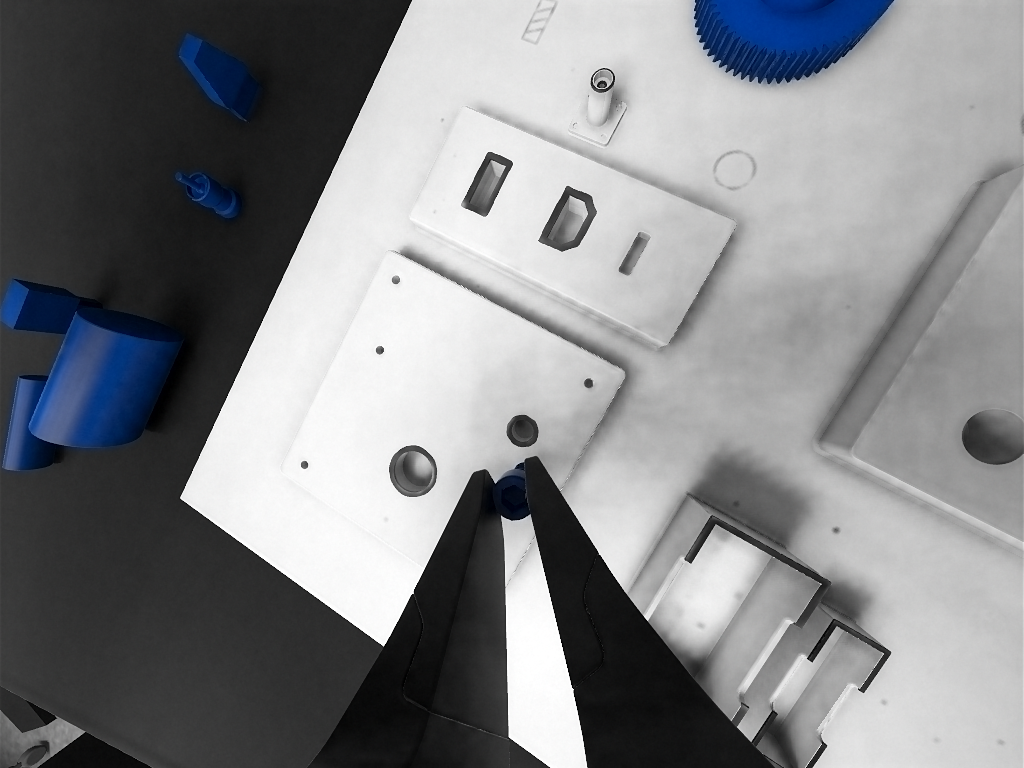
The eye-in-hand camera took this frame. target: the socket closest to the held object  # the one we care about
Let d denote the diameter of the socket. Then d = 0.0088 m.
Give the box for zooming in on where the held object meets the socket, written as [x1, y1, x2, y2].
[430, 360, 590, 520]
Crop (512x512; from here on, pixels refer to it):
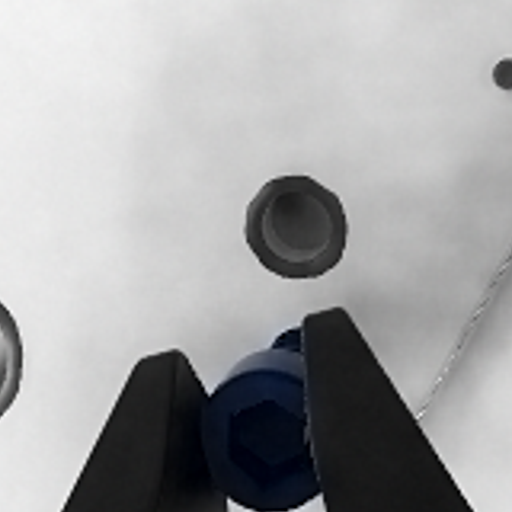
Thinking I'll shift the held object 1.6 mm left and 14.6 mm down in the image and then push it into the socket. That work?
Not yet. That move goes the wrong way. Shift the held object 1.6 mm left and 14.6 mm up in the image. Then guide it straight in.
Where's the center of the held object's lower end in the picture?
(303, 361)
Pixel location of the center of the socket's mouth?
(295, 227)
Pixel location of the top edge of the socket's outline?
(295, 191)
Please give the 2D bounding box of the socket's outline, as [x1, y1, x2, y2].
[260, 192, 331, 263]
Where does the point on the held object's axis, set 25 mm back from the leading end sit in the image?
(272, 430)
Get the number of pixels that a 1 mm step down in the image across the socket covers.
8.1
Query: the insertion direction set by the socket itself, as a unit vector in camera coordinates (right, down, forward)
[0.15, 0.00, 0.99]
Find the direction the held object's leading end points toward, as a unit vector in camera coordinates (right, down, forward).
[0.15, 0.03, 0.99]
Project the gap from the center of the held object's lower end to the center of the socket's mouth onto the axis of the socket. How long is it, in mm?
Can't tell exactly when looking along the axis: roughly 0 to 13 mm. A look from the side would help.
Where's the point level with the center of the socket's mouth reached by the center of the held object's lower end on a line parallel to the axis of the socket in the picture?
(308, 346)
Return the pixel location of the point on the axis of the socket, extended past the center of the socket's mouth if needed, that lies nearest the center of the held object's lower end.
(289, 235)
